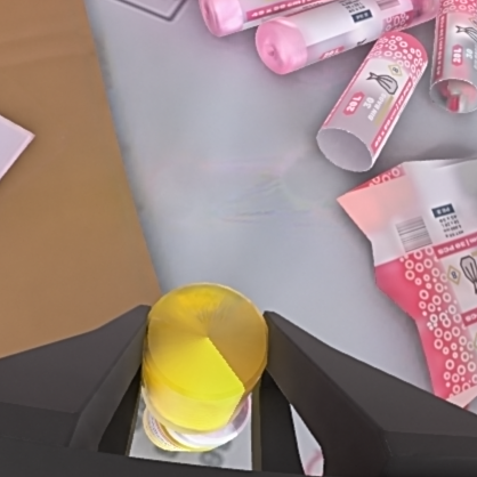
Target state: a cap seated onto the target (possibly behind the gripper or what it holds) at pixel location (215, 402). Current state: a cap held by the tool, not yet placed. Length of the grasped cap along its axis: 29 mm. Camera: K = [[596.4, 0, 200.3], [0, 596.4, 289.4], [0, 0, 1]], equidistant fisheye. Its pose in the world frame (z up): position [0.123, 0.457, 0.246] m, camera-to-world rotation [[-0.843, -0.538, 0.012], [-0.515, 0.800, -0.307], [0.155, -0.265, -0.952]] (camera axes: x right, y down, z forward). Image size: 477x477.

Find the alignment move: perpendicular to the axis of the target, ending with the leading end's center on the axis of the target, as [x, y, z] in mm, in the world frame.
[-7.3, 0.2, 0.0]
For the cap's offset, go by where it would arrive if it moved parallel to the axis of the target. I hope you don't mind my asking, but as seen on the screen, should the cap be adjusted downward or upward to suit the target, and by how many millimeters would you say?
Downward, 4.0 mm
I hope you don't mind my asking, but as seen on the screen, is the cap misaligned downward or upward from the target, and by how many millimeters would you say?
Upward, 4.0 mm
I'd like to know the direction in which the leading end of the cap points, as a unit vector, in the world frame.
[-0.15, 0.15, -0.98]
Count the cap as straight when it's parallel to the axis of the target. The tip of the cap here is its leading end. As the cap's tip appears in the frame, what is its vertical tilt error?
Tip tilted down
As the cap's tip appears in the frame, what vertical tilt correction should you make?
Tip tilted up
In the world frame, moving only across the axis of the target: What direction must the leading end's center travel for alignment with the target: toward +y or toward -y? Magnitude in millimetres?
0.2 mm +y
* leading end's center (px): (194, 384)
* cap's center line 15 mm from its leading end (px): (200, 362)
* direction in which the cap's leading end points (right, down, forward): [-0.10, 0.47, 0.88]
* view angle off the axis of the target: 11°
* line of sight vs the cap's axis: 19°
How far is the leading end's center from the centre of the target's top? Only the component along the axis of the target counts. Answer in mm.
Hard to tell from nearly end-on: about 3 to 19 mm. A look from the side would settle it.
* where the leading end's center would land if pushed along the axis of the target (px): (191, 386)
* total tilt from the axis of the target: 13°
